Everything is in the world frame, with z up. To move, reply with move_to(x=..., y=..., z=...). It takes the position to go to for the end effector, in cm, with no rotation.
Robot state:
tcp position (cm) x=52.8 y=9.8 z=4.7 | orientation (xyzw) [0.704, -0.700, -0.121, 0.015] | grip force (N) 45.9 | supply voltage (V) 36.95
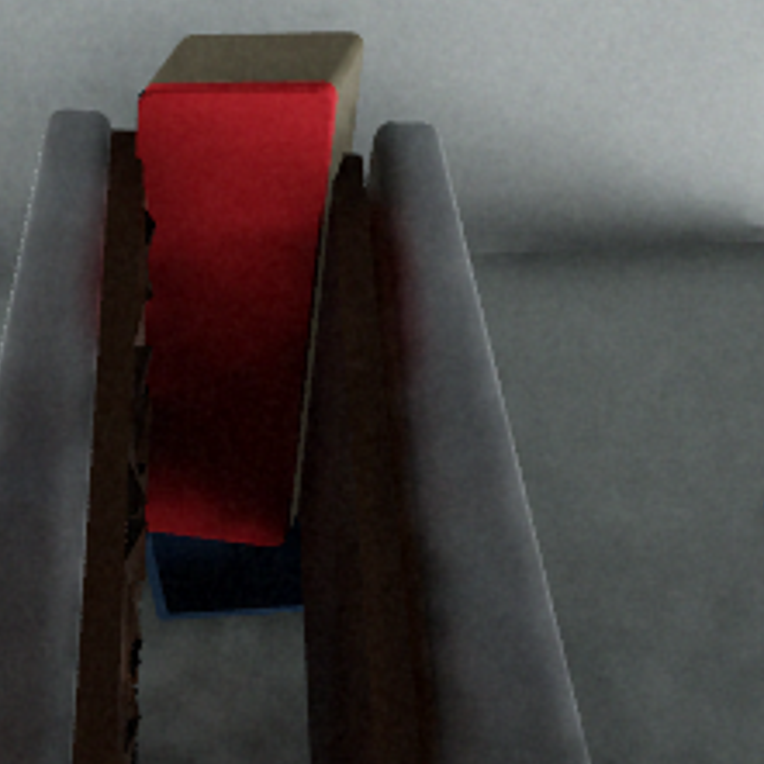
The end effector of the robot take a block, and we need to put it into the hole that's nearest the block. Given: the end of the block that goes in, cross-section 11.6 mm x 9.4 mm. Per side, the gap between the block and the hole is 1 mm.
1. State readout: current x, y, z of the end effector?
x=52.8 y=9.8 z=4.7

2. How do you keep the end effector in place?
move_to(x=52.8, y=9.8, z=4.7)
